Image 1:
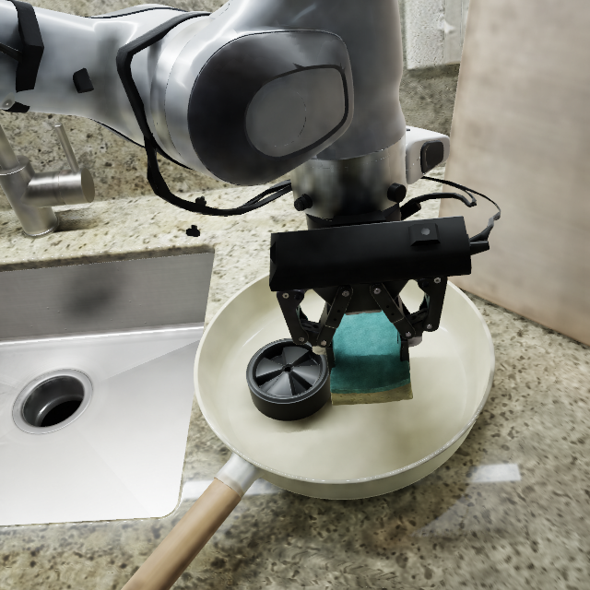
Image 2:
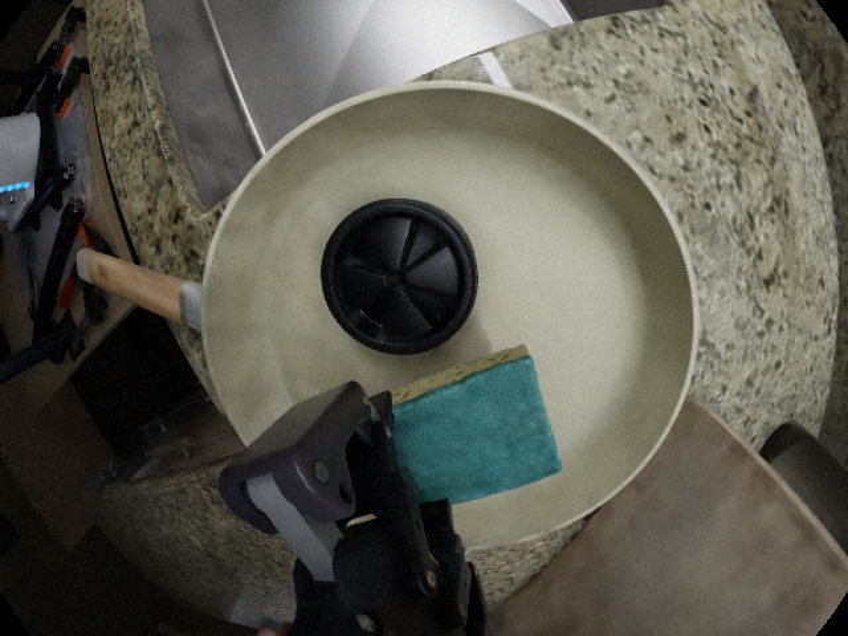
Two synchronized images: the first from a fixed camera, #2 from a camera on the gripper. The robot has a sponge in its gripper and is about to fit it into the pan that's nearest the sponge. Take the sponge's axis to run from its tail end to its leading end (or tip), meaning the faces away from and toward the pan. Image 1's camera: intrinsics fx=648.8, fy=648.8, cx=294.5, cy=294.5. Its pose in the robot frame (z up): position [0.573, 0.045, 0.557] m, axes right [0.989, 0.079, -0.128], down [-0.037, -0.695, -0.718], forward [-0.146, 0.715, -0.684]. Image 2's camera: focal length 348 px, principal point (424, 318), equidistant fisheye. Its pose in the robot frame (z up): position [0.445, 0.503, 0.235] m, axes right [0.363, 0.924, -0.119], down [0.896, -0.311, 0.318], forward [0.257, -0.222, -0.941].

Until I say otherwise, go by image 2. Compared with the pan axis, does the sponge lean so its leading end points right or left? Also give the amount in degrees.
0°
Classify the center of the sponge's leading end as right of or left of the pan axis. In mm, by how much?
Right, 3.9 mm
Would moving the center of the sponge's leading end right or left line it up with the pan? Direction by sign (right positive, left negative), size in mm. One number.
-3.9
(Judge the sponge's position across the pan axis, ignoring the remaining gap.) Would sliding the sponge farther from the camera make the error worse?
Yes
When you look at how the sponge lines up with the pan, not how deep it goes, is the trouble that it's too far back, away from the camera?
Yes
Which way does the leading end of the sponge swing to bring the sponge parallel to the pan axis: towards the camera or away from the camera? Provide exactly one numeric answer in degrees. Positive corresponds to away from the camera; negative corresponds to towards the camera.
0
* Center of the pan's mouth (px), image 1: (340, 349)
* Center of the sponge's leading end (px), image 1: (367, 354)
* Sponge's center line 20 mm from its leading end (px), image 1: (366, 340)
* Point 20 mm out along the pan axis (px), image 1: (338, 335)
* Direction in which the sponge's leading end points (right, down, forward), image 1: [0.13, 0.72, 0.68]
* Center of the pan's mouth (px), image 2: (437, 387)
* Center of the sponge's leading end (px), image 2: (438, 435)
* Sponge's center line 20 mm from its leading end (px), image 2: (434, 459)
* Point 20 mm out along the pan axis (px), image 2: (434, 409)
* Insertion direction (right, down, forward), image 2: [0.12, -0.32, 0.94]
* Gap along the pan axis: 2.4 mm
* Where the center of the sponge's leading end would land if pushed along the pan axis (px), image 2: (438, 432)
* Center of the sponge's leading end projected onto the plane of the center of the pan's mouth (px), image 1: (367, 356)
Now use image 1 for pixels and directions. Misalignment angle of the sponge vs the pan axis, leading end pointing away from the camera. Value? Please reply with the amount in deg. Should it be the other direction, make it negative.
0
